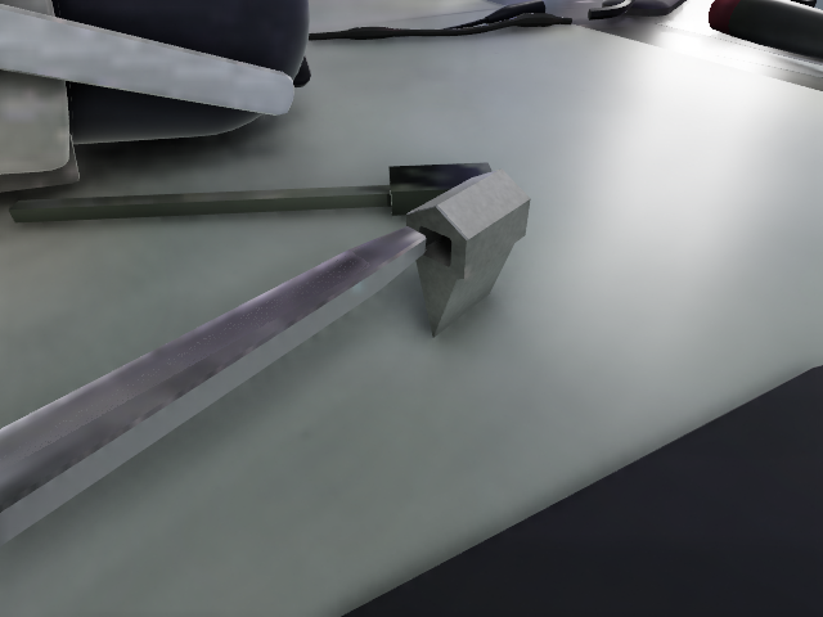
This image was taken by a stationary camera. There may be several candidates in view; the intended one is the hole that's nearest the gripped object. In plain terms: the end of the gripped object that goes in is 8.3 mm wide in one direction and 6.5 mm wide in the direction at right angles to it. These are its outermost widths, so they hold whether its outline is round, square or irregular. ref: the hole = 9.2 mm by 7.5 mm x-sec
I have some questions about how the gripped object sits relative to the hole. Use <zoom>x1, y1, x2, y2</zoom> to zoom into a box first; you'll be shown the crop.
<zoom>330, 160, 490, 320</zoom>
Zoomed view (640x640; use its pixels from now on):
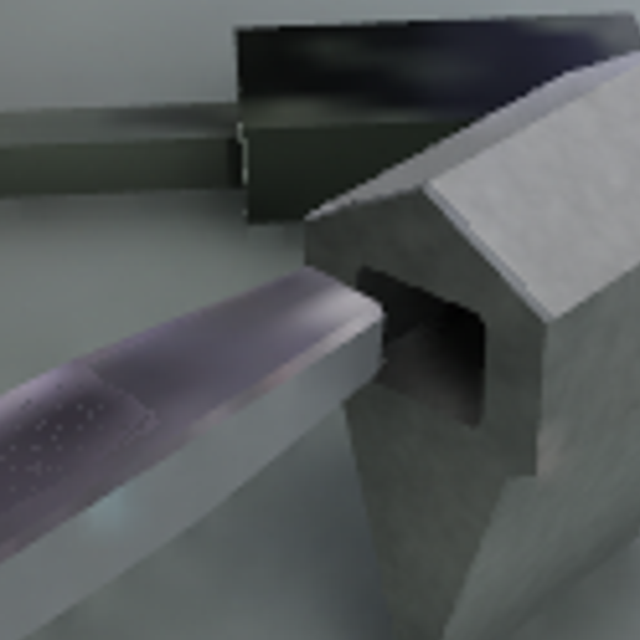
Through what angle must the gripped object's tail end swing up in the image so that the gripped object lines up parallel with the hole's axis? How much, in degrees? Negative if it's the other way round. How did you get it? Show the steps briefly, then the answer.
Leading end at [340, 320]
10 mm back along its center line: [210, 397]
If it were straight, that would be at [211, 397]
The difference has a component of 1.0 px up in the image
At about 19.6 px/mm, that's 1.0 / 19.6 = 0.1 mm
Its tail end leans asin(0.1 / 10) = 1° that way, so its leading end points down in the image
Answer: -1
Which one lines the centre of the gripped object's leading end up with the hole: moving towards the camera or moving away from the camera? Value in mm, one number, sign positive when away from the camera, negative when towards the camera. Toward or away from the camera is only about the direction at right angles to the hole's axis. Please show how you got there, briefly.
Leading end at [340, 320], hole at [418, 346]
Gap along the axis ≈ 4.9 mm
Pushed straight in, it lands at [399, 285]
Its miss has a component of 14.7 px towards the camera
Scale that way ≈ 12.0 px/mm
Offset = 14.7 / 12.0 = 1.2 mm
Answer: 1.2
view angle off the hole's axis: 49°
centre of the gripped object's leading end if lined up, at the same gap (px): [361, 382]
